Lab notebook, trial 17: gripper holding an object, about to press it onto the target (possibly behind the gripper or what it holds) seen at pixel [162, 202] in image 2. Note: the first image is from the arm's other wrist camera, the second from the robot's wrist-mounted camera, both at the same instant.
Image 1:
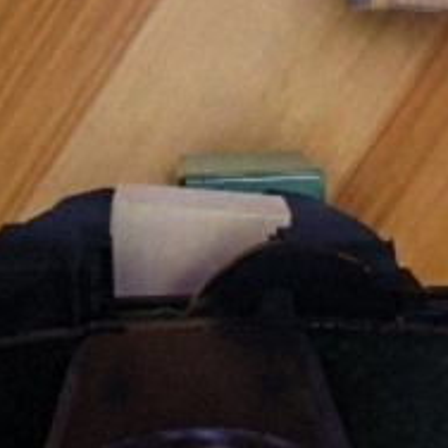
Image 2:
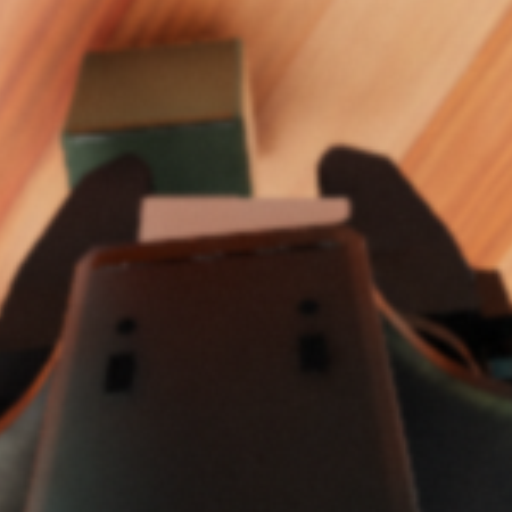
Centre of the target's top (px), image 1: (254, 243)
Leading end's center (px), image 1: (192, 267)
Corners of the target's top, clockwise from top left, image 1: (178, 175), (326, 170), (328, 310), (183, 317)
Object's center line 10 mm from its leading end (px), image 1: (193, 283)
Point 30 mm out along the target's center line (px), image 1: (270, 287)
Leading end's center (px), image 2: (242, 277)
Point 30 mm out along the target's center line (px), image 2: (149, 327)
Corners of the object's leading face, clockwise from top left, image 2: (142, 192), (348, 194), (335, 354), (141, 355)
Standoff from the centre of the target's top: 19.6 mm
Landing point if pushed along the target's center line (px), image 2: (241, 200)
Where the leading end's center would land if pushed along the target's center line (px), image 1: (190, 241)

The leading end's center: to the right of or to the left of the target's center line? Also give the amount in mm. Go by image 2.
13.1 mm right

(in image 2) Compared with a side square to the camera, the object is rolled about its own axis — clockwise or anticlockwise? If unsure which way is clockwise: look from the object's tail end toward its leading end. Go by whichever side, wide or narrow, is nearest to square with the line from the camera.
Clockwise

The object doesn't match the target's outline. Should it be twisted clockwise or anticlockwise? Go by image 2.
anticlockwise

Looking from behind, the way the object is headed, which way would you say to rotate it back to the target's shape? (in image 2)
Counterclockwise.

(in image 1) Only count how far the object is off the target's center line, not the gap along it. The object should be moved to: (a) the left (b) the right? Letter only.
b

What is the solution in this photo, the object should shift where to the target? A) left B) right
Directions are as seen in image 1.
B
